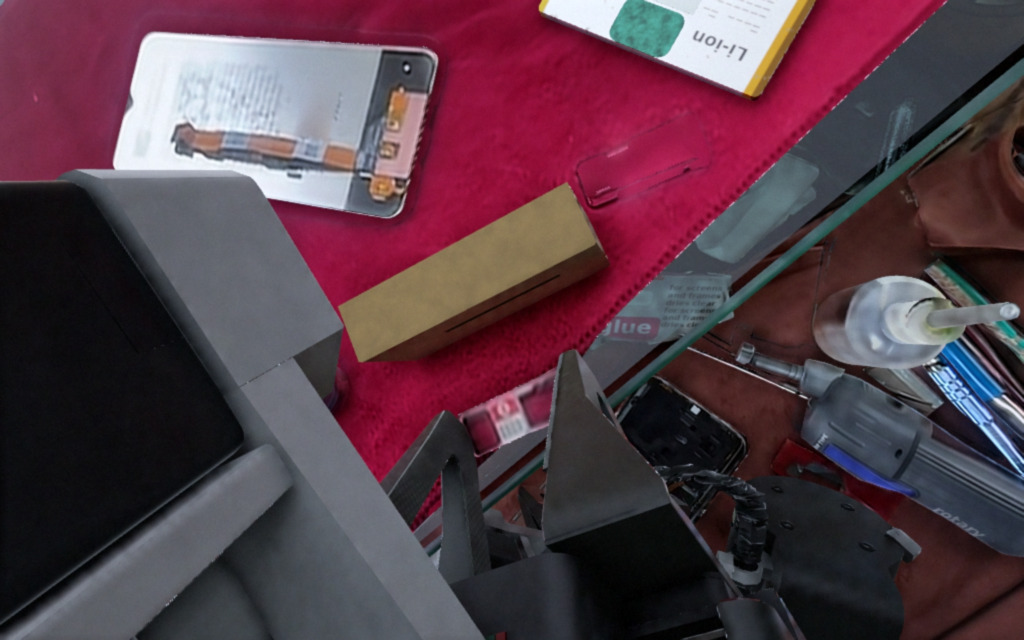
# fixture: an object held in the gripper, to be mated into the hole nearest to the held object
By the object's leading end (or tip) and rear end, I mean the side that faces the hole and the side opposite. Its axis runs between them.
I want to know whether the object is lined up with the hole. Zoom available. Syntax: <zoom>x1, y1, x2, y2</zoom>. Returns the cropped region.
<zoom>300, 220, 620, 540</zoom>
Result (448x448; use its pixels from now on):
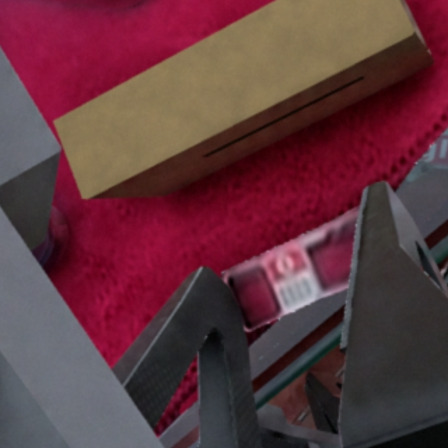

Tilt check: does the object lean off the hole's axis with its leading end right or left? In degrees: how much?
0.8° left

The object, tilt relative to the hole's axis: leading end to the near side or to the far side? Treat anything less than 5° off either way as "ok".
ok

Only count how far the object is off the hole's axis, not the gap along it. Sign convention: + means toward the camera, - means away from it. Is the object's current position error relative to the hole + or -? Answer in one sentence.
The error is +.

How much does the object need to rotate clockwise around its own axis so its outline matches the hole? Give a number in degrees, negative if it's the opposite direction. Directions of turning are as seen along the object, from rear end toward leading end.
3.6

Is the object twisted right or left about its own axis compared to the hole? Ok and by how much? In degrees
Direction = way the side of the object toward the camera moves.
3.6° left

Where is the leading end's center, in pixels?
(297, 233)

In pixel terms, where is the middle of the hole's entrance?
(281, 118)

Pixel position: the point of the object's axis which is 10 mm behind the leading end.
(315, 275)

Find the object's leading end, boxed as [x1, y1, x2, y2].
[219, 194, 381, 270]

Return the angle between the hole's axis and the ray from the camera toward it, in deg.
78.1

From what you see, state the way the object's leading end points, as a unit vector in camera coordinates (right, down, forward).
[-0.41, -0.90, 0.15]

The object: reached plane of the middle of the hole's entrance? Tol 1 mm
no

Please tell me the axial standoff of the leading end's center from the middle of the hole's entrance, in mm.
27.2

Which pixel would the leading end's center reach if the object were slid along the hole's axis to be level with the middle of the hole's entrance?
(250, 125)
